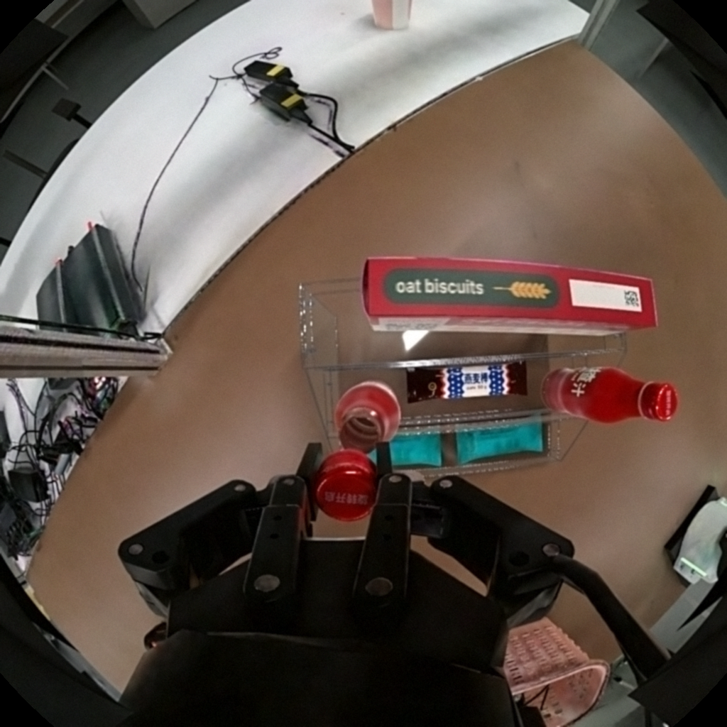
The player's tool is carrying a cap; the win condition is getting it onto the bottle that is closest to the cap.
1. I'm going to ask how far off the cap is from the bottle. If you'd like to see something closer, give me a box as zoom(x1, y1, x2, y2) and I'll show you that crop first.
zoom(300, 370, 470, 540)
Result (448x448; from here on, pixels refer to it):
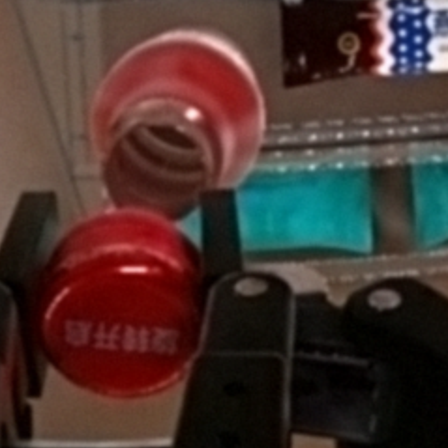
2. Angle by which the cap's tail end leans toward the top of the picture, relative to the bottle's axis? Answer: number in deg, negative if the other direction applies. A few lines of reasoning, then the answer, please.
Leading end at x=126, y=278
10 mm back along its center line: x=124, y=307
If it were straight, that would be at x=119, y=297
The difference has a component of 10.5 px toward the bottom of the picture
At about 5.55 px/mm, that's 10.5 / 5.55 = 1.9 mm
Its tail end leans asin(1.9 / 10) = 11° that way, so its leading end points toward the top of the picture
=> -11
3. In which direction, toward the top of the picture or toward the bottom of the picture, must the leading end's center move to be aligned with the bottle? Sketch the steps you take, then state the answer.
Leading end at x=126, y=278, bottle at x=154, y=174
Gap along the axis ≈ 36.7 mm
Pushed straight on, it lands at x=147, y=226
Its miss has a component of 51.8 px toward the bottom of the picture
Scale that way ≈ 4.45 px/mm
Offset = 51.8 / 4.45 = 11.6 mm
=> Up
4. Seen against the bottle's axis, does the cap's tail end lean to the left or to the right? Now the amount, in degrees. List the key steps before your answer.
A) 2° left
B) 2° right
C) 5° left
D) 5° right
Leading end at x=126, y=278
10 mm back along its center line: x=124, y=307
If it were straight, that would be at x=119, y=297
The difference has a component of 4.8 px to the right
At about 6.02 px/mm, that's 4.8 / 6.02 = 0.8 mm
Its tail end leans asin(0.8 / 10) = 5° that way, so its leading end points to the left
=> D
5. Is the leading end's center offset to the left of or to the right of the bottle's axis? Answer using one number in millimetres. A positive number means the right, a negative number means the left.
-1.6
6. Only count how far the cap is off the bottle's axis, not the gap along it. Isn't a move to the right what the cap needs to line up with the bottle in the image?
Yes
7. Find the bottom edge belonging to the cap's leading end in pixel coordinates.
x=128, y=344
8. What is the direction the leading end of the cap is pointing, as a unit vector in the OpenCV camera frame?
[0.00, -0.17, 0.99]
